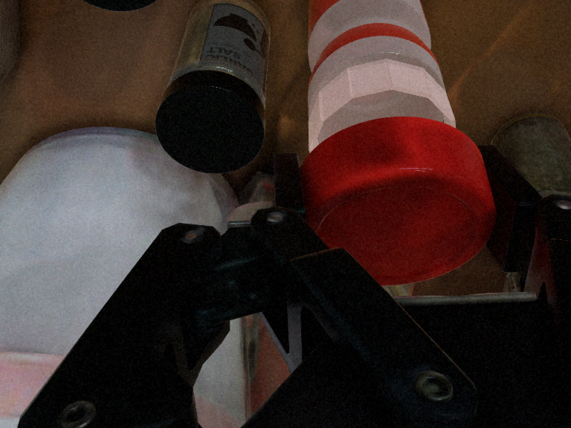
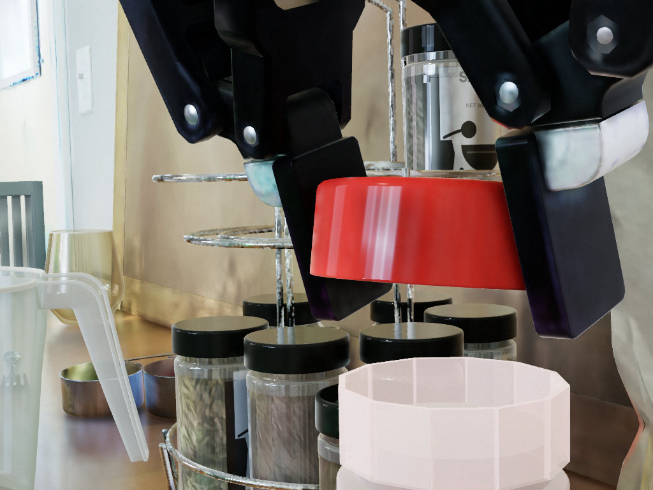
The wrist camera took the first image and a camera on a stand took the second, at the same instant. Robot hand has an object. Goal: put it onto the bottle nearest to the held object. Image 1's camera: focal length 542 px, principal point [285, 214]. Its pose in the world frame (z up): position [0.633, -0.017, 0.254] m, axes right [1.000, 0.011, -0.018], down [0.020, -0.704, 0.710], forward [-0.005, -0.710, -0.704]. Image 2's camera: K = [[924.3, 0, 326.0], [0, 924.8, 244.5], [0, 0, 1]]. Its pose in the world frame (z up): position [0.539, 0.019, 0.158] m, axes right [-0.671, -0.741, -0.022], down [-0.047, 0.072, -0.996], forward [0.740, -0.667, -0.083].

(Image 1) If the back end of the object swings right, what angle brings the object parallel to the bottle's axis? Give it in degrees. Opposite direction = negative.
1
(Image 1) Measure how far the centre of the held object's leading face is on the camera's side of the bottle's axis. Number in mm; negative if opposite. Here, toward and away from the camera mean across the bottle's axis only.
4
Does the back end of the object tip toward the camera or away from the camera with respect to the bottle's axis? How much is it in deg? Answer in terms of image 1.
Away, 7°
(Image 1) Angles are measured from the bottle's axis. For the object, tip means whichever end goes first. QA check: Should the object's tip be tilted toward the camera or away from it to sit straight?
The tip should be tilted 7° away from the camera.
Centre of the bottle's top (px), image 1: [382, 150]
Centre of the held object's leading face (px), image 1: [387, 184]
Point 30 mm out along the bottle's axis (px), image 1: [394, 214]
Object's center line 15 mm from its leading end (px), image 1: [393, 225]
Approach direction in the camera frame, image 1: [0.02, -0.71, 0.70]
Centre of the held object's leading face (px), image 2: [443, 282]
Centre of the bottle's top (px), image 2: [450, 380]
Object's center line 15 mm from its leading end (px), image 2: [447, 209]
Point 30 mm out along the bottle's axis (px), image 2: [449, 237]
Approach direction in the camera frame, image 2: [0.02, 1.00, 0.08]
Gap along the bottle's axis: 21 mm
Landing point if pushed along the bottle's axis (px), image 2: [444, 384]
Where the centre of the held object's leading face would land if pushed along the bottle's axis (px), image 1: [380, 141]
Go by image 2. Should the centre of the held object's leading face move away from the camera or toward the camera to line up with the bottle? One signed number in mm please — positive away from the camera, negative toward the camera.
4
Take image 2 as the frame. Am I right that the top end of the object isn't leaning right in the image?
No
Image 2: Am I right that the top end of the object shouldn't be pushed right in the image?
Yes
